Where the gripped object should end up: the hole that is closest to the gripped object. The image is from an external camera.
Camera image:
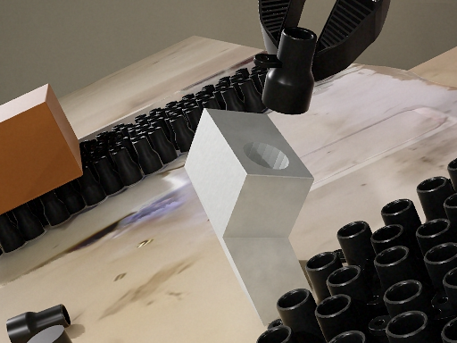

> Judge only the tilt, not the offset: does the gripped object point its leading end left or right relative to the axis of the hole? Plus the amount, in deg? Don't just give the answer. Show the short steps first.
Leading end at [285, 103]
30 mm back along its center line: [295, 52]
If it were straight, that would be at [304, 54]
The difference has a component of 8.9 px left
At about 1.89 px/mm, that's 8.9 / 1.89 = 4.7 mm
Its tail end leans asin(4.7 / 30) = 9° that way, so its leading end points right
=> 9 degrees right

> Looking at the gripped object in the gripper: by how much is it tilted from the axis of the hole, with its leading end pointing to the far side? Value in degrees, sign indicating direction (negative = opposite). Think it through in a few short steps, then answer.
Leading end at [285, 103]
30 mm back along its center line: [295, 52]
If it were straight, that would be at [304, 54]
The difference has a component of 1.0 px to the near side
At about 0.64 px/mm, that's 1.0 / 0.64 = 1.6 mm
Its tail end leans asin(1.6 / 30) = 3° that way, so its leading end points to the far side
=> 3

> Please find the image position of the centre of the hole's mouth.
[266, 155]

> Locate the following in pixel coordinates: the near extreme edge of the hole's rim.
[261, 166]

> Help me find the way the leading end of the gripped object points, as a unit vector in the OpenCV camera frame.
[-0.14, 0.84, 0.53]

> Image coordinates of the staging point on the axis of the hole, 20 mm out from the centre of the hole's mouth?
[278, 125]

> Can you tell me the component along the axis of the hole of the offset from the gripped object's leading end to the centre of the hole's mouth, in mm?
34.2

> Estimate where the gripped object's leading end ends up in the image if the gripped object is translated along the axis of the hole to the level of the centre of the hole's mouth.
[265, 154]

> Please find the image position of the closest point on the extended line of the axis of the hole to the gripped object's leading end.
[286, 103]
